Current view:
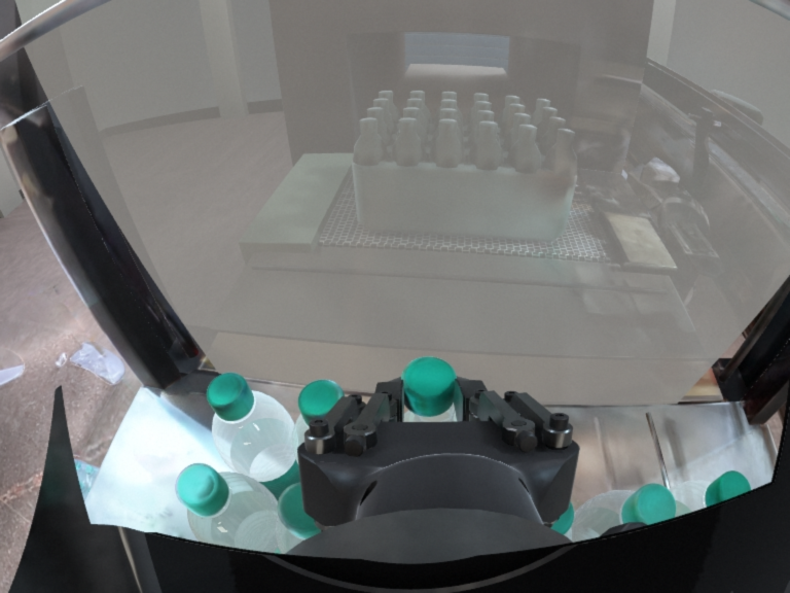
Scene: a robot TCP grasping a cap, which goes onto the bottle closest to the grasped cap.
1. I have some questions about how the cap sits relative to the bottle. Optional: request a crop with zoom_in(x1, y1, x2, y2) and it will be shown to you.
zoom_in(340, 340, 450, 450)
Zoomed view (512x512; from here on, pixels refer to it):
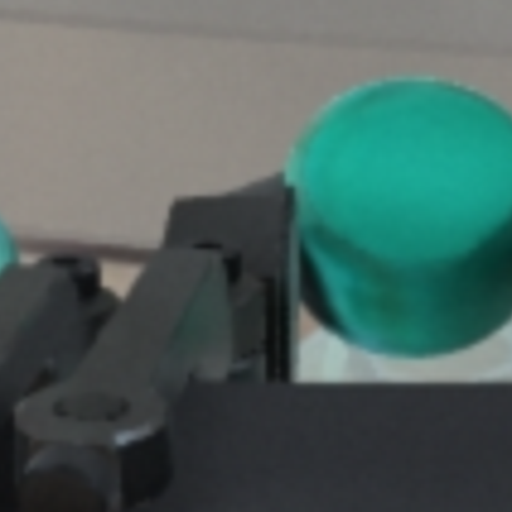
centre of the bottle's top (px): [443, 314]
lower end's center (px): [412, 254]
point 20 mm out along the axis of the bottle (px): [450, 230]
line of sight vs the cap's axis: 33.8 degrees
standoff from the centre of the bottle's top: 19.1 mm
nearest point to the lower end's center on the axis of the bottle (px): [449, 234]
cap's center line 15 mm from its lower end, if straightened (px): [416, 184]
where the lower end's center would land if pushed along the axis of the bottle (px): [407, 333]
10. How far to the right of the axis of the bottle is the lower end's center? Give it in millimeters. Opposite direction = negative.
-4.5
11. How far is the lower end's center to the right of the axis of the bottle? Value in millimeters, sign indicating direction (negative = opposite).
-4.5
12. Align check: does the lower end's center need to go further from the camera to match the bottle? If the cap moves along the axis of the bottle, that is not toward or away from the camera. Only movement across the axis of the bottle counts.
yes
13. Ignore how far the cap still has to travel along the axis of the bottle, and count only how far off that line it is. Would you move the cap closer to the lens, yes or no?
No
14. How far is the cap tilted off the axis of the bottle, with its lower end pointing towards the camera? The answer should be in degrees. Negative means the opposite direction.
+0.3
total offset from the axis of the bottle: 5.5 mm
